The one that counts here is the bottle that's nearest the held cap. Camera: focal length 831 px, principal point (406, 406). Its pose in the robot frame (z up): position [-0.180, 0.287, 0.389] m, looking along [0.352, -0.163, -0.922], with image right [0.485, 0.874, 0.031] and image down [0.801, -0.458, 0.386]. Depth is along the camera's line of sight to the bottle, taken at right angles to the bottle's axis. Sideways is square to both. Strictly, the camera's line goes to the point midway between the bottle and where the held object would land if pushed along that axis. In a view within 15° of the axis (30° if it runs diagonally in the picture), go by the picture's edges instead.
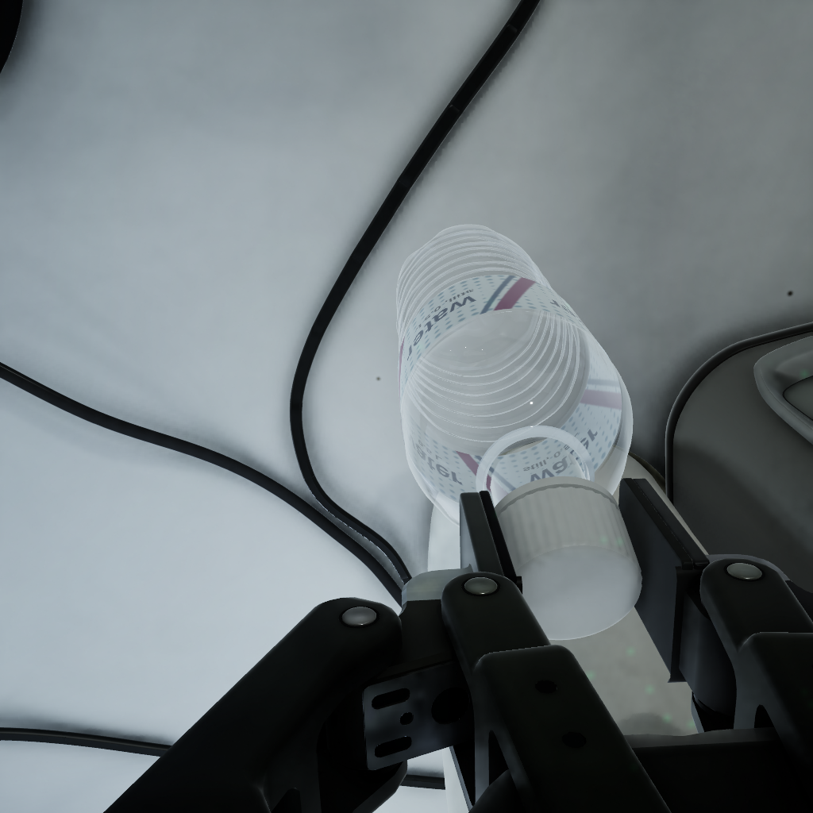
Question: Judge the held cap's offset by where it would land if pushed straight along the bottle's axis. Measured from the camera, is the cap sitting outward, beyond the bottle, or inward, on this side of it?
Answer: Inward
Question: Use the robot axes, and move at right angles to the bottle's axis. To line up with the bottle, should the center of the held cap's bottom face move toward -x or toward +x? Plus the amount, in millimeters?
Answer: 6.7 mm +x
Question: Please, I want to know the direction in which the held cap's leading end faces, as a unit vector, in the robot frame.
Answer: [-0.22, 0.09, -0.97]
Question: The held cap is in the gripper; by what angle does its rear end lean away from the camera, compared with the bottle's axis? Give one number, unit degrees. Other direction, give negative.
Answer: +13
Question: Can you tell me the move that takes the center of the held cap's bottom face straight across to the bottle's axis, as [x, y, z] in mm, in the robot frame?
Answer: [6.7, -1.1, 0.0]
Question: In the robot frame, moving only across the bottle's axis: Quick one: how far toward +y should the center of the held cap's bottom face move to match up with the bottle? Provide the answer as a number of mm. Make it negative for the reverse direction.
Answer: -1.1
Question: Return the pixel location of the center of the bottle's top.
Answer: (547, 516)
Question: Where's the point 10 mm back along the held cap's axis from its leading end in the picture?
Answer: (562, 564)
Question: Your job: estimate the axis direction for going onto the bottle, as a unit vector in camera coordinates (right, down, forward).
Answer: [-0.03, -0.39, 0.92]
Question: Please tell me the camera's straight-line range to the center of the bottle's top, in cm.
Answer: 18.9 cm
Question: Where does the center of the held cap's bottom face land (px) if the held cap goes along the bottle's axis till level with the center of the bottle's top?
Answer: (539, 491)
